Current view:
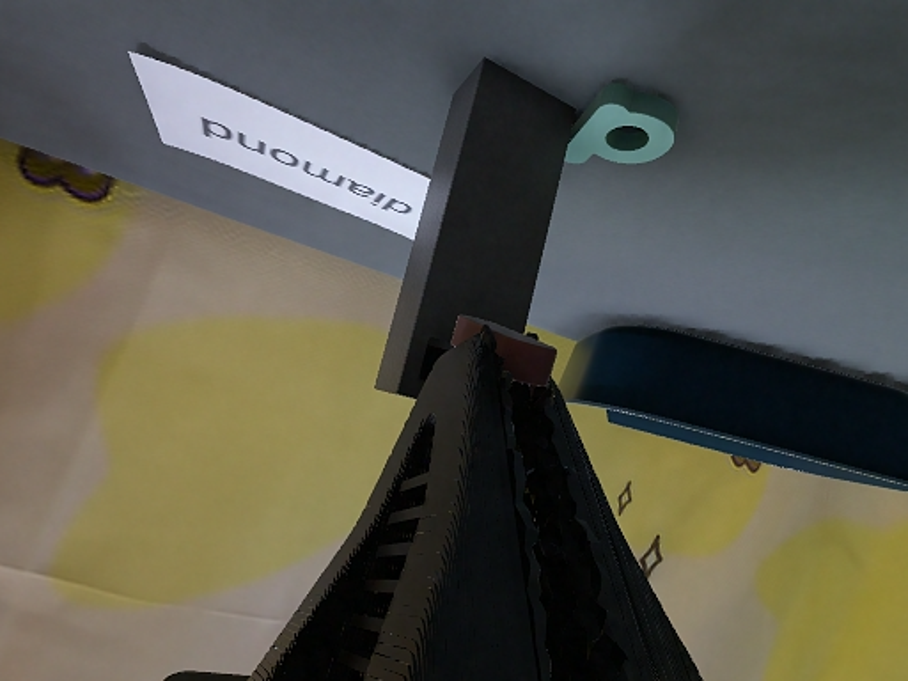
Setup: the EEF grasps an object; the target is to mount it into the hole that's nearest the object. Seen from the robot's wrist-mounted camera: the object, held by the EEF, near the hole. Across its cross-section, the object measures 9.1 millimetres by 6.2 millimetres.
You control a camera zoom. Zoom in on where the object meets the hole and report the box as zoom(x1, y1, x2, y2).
zoom(300, 250, 570, 520)
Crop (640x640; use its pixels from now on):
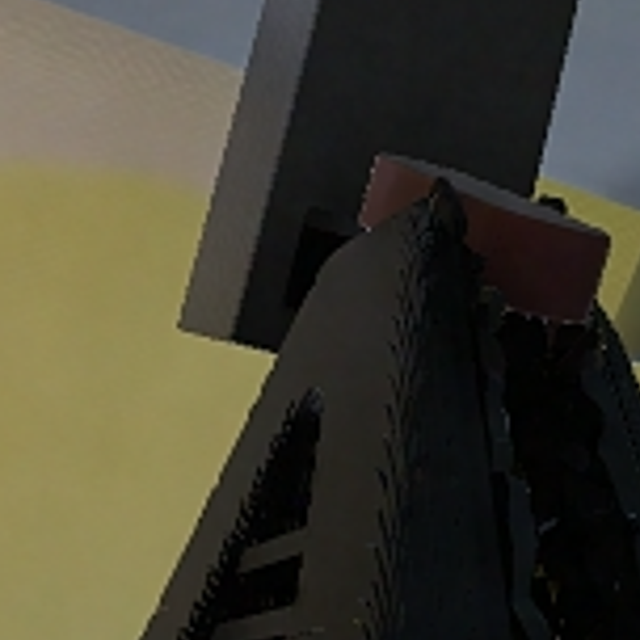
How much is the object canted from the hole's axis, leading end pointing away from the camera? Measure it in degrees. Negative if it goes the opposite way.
4.1
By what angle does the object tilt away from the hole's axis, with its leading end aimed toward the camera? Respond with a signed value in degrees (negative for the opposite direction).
-4.1
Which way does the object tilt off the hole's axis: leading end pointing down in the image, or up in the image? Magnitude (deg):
up, 12.7°
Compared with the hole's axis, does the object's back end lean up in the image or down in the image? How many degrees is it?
down, 12.7°
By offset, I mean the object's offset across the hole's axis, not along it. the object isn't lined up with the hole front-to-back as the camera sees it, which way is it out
forward, toward the camera
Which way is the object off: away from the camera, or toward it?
toward
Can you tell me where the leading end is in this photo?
(401, 193)
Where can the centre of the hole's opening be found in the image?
(354, 272)
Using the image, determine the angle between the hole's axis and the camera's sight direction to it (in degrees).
22.9°
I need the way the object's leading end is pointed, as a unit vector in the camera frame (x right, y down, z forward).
[-0.33, -0.20, 0.92]
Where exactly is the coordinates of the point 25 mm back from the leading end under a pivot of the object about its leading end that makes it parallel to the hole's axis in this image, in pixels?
(561, 177)
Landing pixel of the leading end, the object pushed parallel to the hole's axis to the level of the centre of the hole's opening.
(314, 201)
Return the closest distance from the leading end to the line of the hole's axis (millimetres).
8.5 mm
